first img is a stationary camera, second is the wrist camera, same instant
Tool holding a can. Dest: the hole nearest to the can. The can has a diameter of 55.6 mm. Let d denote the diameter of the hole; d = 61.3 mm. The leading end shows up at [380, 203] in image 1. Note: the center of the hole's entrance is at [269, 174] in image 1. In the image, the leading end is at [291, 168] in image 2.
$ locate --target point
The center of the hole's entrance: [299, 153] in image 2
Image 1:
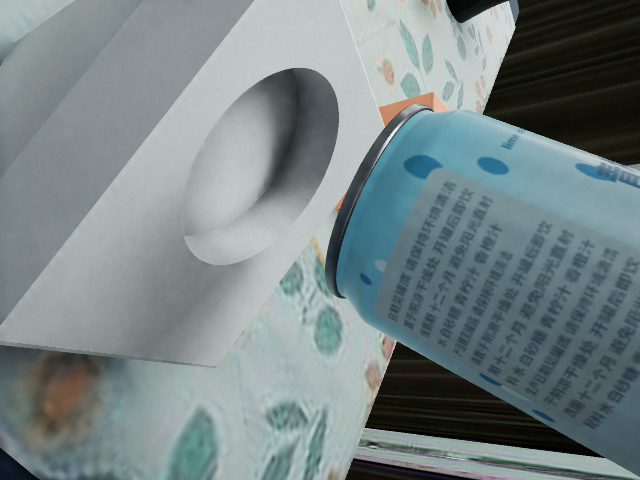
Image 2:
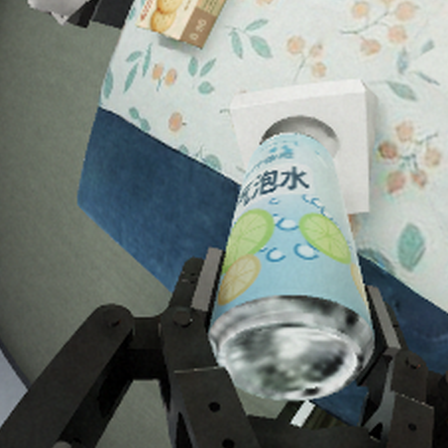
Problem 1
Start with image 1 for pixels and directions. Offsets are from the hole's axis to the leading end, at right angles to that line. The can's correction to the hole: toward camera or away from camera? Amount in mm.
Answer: Away from camera, 3 mm.
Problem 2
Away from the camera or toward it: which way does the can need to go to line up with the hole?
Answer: away
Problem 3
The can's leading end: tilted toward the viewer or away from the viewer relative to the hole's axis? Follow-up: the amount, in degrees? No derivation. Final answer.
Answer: Toward, 3.4°
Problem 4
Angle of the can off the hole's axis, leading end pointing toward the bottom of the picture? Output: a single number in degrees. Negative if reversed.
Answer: 7.1
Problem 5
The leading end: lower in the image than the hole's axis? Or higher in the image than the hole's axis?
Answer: Higher
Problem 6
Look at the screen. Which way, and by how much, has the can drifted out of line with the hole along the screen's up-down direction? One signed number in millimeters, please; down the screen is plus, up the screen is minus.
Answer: -9 mm
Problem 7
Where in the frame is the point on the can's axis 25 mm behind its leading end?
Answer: [474, 246]
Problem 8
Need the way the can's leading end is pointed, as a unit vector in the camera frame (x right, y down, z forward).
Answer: [-0.83, -0.43, 0.35]
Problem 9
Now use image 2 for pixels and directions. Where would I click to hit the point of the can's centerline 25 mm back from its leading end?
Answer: [291, 186]
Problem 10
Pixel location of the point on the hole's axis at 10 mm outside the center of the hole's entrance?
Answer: [299, 160]
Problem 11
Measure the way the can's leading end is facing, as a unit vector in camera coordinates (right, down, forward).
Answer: [-0.04, -0.59, 0.81]
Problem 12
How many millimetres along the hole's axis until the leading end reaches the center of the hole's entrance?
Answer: 34 mm
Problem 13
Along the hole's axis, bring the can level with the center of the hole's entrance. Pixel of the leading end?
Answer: [292, 143]
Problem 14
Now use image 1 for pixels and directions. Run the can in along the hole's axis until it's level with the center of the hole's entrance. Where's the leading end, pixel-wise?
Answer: [282, 142]
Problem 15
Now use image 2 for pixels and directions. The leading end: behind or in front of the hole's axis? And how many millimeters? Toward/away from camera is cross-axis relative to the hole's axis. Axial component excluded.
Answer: In front, 8 mm
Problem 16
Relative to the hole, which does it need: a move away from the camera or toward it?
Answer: away
